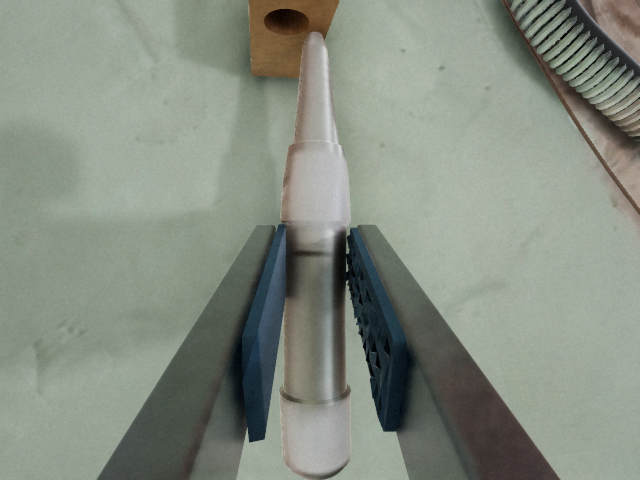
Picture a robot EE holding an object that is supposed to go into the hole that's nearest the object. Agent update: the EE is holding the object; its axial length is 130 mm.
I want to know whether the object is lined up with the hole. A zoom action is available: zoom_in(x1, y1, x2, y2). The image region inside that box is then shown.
zoom_in(210, 0, 430, 220)
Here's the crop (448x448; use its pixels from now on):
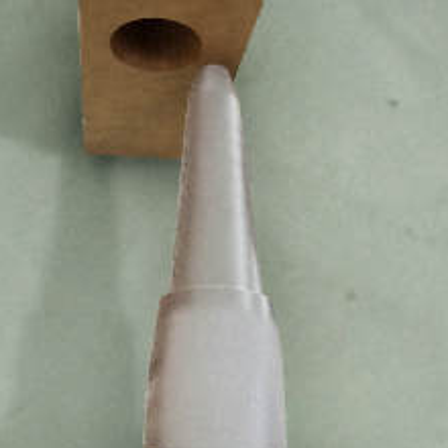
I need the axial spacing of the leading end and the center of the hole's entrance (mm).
1 mm
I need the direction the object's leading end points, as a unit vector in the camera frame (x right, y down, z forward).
[-0.01, -1.00, 0.02]
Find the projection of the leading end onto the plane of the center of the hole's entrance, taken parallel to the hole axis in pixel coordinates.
(212, 64)
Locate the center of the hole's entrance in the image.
(156, 46)
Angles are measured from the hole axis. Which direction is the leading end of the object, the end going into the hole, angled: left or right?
right
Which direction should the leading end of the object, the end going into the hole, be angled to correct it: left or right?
left
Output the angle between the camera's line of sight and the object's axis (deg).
56°
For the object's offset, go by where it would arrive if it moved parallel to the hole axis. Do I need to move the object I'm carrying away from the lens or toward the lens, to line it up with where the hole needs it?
I need to move it toward the lens.
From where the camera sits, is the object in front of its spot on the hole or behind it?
behind
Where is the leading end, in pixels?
(212, 74)
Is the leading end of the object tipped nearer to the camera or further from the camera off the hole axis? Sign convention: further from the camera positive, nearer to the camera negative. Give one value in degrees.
+6
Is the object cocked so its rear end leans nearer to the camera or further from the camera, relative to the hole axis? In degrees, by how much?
Nearer, 6°
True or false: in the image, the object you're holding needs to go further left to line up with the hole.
True
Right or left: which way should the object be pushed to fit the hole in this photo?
It should be pushed to the left.
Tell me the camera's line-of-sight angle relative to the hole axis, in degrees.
60°
